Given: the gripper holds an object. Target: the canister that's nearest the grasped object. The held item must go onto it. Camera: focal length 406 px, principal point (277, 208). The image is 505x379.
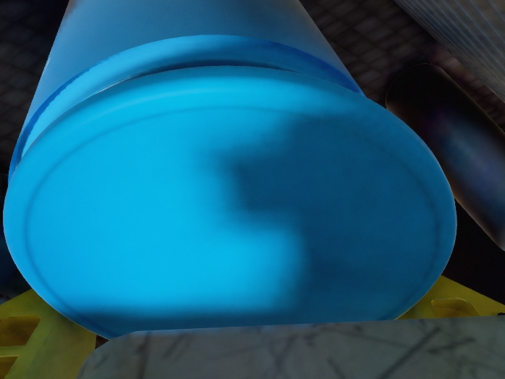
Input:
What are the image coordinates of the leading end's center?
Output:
(240, 257)
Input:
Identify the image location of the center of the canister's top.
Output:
(219, 223)
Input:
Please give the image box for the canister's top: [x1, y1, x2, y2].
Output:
[22, 59, 381, 314]
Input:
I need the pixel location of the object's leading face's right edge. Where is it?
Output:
(443, 246)
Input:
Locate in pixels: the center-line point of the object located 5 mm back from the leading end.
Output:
(240, 274)
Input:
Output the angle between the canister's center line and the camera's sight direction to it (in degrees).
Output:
48°
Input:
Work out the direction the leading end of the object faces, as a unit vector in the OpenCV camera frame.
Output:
[-0.05, -0.72, 0.69]
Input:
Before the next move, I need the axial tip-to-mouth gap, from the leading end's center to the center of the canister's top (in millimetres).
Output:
12 mm
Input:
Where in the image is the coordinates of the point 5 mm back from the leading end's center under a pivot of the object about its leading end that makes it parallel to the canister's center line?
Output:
(243, 274)
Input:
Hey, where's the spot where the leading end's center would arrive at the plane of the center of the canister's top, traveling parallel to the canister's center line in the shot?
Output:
(233, 223)
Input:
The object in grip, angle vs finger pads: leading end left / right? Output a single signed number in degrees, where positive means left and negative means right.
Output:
-1
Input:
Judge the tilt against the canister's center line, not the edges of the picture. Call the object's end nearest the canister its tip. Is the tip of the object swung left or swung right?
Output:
It's swung right.
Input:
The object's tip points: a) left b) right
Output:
b
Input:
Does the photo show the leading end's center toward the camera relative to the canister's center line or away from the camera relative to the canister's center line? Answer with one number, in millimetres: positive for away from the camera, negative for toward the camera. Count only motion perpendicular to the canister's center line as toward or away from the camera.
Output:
1
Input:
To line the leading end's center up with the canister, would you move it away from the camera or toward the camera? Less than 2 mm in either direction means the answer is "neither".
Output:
neither
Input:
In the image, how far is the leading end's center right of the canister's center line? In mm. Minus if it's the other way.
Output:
4
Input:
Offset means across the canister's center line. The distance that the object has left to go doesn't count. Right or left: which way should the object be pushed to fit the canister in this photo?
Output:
It should be pushed to the left.
